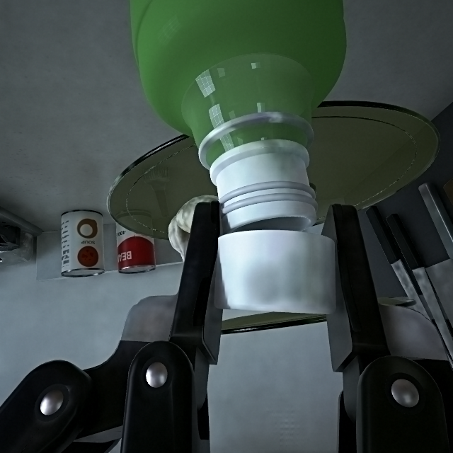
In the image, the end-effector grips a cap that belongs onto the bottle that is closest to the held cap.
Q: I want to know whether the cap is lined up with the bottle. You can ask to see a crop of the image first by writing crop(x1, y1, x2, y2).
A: crop(180, 170, 360, 350)
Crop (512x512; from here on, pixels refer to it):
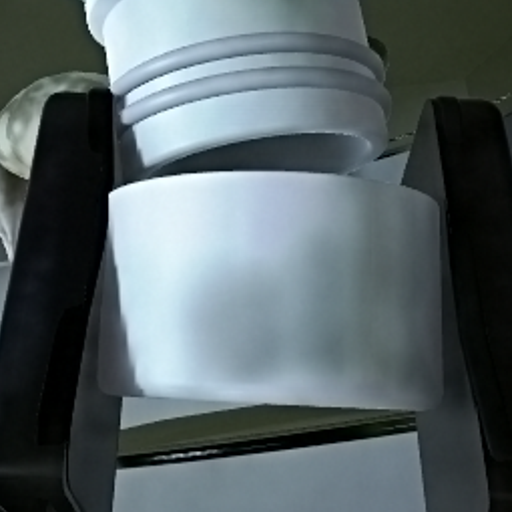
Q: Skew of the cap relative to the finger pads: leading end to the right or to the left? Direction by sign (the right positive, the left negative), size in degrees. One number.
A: 0
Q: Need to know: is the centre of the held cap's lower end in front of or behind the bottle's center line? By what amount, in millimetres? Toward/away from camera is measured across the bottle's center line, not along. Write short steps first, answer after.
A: Leading end at (266, 209), bottle at (255, 172)
Gap along the axis ≈ 4.6 mm
Pushed straight on, it lands at (257, 161)
Its miss has a component of 10.9 px toward the viewer
Scale that way ≈ 2.57 px/mm
Offset = 10.9 / 2.57 = 4.2 mm
Answer: 4.2 mm in front
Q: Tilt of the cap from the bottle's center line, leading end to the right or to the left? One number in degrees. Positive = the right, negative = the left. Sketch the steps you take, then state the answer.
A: Leading end at (266, 209)
10 mm back along its center line: (265, 320)
If it were straight, that would be at (286, 319)
The difference has a component of 21.5 px to the left
At about 11.4 px/mm, that's 21.5 / 11.4 = 1.9 mm
Its rear end leans asin(1.9 / 10) = 11° that way, so its leading end points to the right
Answer: 11
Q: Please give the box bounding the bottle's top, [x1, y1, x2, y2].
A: [126, 127, 390, 207]
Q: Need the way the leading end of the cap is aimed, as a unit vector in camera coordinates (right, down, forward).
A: [0.05, -0.97, 0.25]
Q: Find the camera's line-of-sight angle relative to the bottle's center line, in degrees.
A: 76
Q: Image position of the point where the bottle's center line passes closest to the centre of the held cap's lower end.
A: (264, 218)
